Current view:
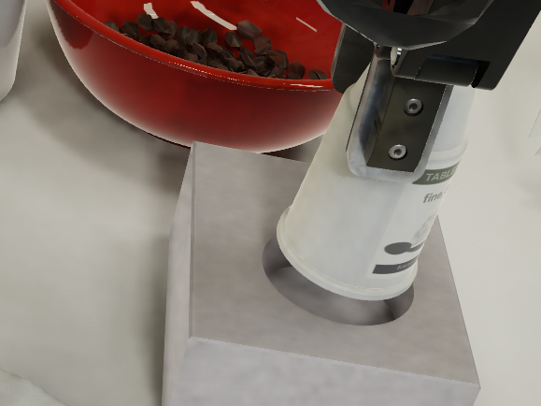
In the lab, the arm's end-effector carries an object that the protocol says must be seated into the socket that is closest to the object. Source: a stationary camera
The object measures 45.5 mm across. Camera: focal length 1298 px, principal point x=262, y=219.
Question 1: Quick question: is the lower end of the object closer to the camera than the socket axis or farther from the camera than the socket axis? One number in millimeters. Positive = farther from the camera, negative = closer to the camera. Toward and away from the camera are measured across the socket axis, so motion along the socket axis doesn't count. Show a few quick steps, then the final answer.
Leading end at x=345, y=250, socket at x=338, y=273
Gap along the axis ≈ 9.4 mm
Pushed straight in, it lands at x=337, y=274
Its miss has a component of 0.8 px closer to the camera
Scale that way ≈ 1.81 px/mm
Offset = 0.8 / 1.81 = 0.4 mm
Answer: -0.4
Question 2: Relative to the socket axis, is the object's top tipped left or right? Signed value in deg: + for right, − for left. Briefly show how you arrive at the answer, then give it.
Leading end at x=345, y=250
20 mm back along its center line: x=367, y=201
If it were straight, that would be at x=364, y=198
The difference has a component of 4.5 px right
At about 3.32 px/mm, that's 4.5 / 3.32 = 1.4 mm
Its top leans asin(1.4 / 20) = 4° that way, so its leading end points left
Answer: 4
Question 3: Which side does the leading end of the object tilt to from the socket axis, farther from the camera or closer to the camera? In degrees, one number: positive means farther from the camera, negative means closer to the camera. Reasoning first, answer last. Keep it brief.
If it were straight, the object would be seen about 56° from end-on
It's seen about 55° from end-on
Its top leans 56 - 55 = 1° closer to the camera, so its leading end points farther from the camera
Answer: 1
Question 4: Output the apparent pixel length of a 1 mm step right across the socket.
3.2
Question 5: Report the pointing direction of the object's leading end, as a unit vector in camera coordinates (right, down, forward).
[-0.29, 0.76, 0.58]
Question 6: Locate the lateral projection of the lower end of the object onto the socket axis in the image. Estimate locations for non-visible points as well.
x=346, y=250
